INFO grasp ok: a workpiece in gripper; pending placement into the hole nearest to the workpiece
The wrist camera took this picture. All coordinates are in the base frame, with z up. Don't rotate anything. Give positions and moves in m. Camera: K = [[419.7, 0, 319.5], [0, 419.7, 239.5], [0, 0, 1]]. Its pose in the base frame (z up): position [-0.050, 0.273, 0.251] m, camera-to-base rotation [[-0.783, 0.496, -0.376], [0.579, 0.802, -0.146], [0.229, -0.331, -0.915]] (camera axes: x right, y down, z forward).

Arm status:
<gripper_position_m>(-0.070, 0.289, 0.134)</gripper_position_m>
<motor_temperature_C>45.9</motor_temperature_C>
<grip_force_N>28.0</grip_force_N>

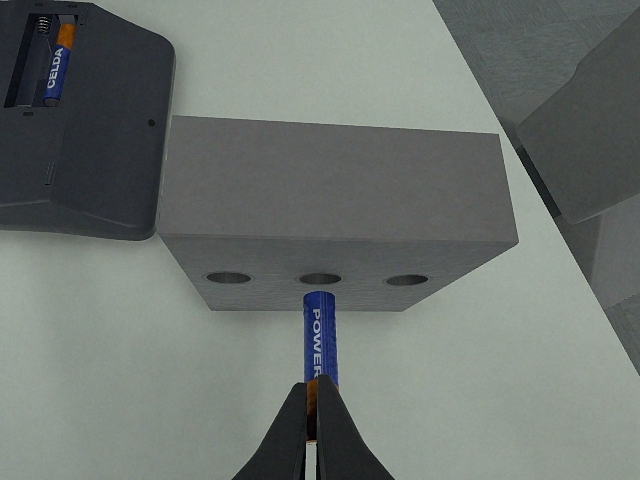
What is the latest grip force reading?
28.0 N

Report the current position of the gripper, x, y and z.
(-0.070, 0.289, 0.134)
